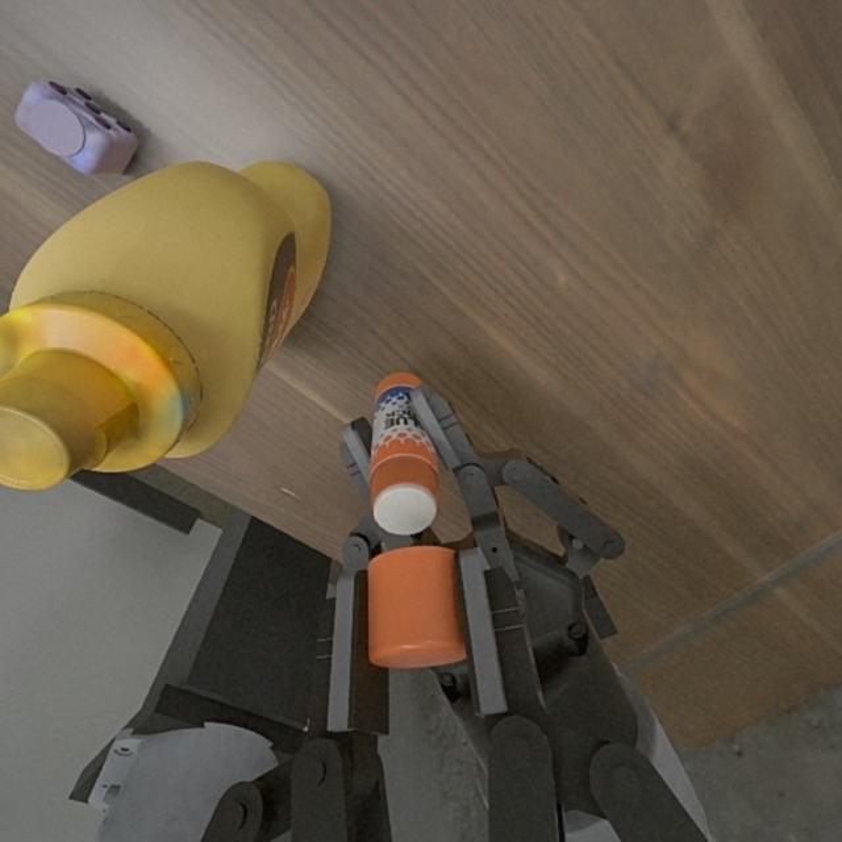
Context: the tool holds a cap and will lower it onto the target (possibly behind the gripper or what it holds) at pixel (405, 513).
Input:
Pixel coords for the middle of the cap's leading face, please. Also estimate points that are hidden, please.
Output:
(415, 563)
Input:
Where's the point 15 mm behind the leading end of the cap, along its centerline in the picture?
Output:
(419, 619)
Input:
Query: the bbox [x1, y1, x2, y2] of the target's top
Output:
[373, 488, 437, 536]
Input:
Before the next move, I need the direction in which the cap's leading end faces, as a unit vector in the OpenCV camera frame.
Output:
[-0.08, -0.79, 0.60]
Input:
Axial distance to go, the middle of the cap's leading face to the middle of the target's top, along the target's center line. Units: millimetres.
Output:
31 mm
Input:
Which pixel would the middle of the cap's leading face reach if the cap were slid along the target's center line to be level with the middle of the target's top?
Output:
(411, 495)
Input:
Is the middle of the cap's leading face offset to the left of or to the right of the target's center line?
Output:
Right
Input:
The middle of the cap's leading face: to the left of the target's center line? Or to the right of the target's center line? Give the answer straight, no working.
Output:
Right
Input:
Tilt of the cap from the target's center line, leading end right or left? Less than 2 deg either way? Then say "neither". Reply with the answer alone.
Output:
neither
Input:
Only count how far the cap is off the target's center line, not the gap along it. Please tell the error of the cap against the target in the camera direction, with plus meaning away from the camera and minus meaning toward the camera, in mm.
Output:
-8 mm
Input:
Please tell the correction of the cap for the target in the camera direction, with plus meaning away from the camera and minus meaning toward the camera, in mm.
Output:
+8 mm
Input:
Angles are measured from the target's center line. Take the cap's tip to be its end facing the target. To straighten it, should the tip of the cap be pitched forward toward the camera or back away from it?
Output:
The tip should be pitched back away from the camera.
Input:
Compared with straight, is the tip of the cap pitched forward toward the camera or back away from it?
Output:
The tip is pitched forward toward the camera.
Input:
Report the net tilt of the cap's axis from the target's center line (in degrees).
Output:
23.2
